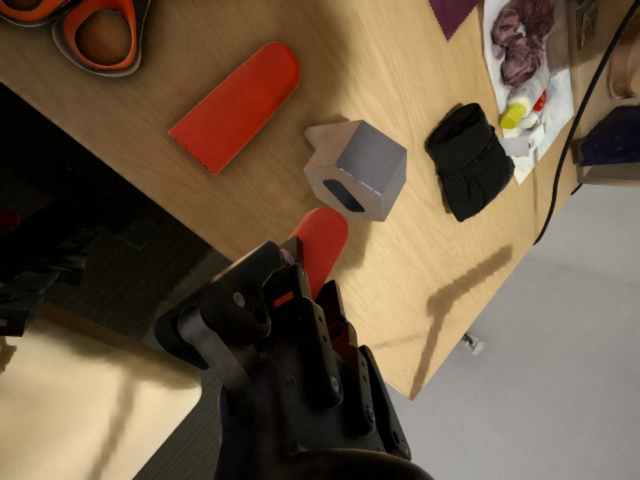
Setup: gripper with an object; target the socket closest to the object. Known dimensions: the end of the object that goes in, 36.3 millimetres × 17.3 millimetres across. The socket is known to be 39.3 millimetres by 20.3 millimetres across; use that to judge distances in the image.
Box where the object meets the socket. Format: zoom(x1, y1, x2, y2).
zoom(230, 160, 410, 340)
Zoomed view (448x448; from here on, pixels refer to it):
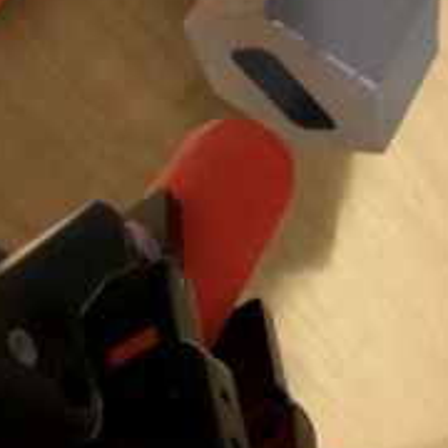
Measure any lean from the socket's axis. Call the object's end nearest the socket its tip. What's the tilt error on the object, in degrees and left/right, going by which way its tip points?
2° right
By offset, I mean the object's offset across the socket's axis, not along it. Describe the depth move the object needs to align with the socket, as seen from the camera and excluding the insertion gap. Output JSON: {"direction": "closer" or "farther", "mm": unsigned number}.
{"direction": "closer", "mm": 5.0}
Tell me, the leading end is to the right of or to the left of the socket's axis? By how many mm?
1.4 mm right
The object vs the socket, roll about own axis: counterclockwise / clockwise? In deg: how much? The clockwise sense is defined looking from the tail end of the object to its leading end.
10° counterclockwise
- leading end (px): (263, 133)
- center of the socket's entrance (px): (283, 91)
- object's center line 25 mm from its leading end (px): (221, 200)
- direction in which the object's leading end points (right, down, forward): [0.52, -0.82, 0.25]
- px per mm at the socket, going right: 3.3
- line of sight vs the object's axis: 69°
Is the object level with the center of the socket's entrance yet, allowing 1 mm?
no
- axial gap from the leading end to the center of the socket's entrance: 13.3 mm
